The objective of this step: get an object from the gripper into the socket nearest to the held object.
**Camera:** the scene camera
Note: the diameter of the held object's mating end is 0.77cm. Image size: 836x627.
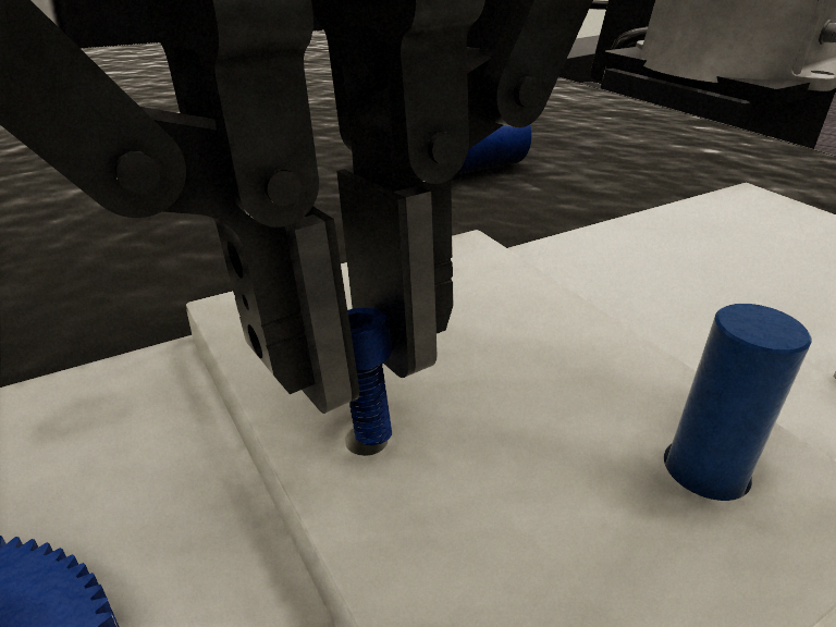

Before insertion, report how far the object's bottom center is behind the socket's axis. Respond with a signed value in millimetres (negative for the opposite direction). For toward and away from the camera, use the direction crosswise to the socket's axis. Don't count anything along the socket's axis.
-3.3
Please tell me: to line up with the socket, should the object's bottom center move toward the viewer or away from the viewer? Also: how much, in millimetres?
3.3 mm away
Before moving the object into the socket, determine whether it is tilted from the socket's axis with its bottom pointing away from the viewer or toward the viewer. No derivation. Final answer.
toward
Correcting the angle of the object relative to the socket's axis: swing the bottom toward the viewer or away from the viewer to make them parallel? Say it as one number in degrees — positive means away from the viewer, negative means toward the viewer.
+9.3
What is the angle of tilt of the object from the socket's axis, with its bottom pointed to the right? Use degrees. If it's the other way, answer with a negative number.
+6.1
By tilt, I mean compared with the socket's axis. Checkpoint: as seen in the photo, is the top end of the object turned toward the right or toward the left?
left
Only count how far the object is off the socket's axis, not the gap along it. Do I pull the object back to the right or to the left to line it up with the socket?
left
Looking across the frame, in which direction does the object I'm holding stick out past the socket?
To the right.
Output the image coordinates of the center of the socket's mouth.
[366, 439]
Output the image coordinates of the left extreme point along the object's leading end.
[354, 437]
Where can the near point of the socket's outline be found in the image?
[366, 454]
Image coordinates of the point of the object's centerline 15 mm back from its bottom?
[363, 372]
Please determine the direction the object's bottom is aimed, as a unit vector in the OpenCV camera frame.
[0.10, 0.91, 0.41]
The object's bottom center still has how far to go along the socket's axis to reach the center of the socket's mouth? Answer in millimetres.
4.3 mm
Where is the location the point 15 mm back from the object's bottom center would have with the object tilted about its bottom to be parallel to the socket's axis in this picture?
[372, 378]
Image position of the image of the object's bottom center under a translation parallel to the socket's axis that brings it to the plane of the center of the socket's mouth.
[374, 449]
